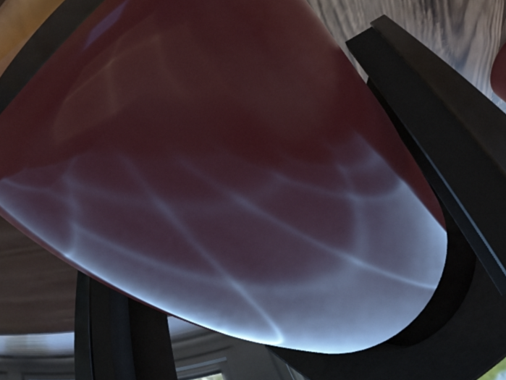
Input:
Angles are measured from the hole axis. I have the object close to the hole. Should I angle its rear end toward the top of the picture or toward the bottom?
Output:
Bottom

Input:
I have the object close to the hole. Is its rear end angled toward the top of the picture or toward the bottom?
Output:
Top

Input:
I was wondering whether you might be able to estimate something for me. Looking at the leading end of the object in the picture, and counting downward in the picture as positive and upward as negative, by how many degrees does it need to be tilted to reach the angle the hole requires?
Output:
-7°

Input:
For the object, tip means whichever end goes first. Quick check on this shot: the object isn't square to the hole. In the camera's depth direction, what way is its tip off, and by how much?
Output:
Away from the camera, 12°

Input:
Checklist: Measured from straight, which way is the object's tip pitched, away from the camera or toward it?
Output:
The tip is pitched 12° away from the camera.

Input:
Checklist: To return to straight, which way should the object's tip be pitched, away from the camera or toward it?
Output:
The tip should be pitched 12° toward the camera.

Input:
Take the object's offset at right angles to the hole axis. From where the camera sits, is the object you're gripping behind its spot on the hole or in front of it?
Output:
Behind
